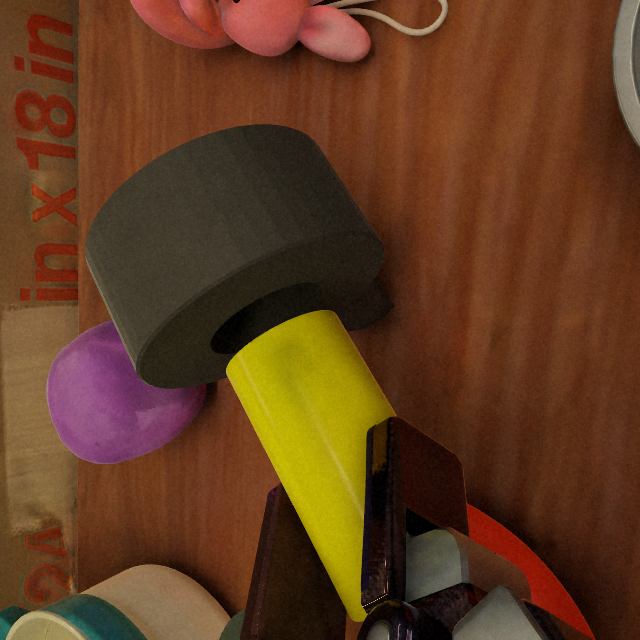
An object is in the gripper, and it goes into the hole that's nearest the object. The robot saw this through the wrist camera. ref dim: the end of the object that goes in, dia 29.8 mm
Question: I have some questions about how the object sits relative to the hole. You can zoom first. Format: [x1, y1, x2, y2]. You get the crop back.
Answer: [140, 260, 430, 550]
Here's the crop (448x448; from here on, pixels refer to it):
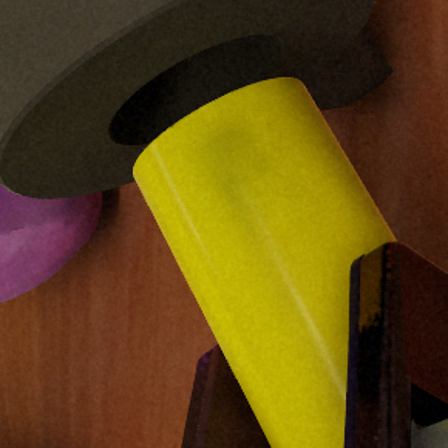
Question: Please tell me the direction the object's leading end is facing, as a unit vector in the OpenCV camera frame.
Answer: [-0.48, -0.83, 0.28]
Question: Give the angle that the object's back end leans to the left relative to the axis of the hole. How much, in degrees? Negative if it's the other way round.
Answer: 0
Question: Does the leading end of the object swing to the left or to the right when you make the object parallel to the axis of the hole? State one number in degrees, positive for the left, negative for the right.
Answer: 0
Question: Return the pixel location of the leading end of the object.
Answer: (219, 129)
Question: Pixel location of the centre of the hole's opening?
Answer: (199, 92)
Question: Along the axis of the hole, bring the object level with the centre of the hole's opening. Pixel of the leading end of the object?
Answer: (197, 89)
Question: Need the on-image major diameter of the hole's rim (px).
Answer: 197 px
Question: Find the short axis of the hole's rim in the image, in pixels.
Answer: 65 px
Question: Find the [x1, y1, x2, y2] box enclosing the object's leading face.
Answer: [131, 75, 302, 179]
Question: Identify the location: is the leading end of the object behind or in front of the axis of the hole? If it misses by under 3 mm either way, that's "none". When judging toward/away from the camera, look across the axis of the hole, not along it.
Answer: none
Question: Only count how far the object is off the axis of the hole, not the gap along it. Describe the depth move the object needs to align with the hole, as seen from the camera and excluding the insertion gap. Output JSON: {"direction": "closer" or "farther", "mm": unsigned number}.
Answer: {"direction": "farther", "mm": 1.7}
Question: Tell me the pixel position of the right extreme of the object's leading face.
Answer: (303, 83)
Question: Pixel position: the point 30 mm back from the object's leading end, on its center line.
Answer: (314, 304)
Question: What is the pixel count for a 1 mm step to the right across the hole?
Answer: 6.3
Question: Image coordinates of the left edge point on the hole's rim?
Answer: (111, 140)
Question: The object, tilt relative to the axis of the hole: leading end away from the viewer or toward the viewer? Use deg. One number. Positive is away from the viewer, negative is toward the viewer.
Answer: 0
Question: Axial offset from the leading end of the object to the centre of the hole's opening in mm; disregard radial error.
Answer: 7.5 mm
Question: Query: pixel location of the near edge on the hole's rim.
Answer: (181, 60)
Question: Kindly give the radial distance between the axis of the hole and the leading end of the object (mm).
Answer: 1.7 mm
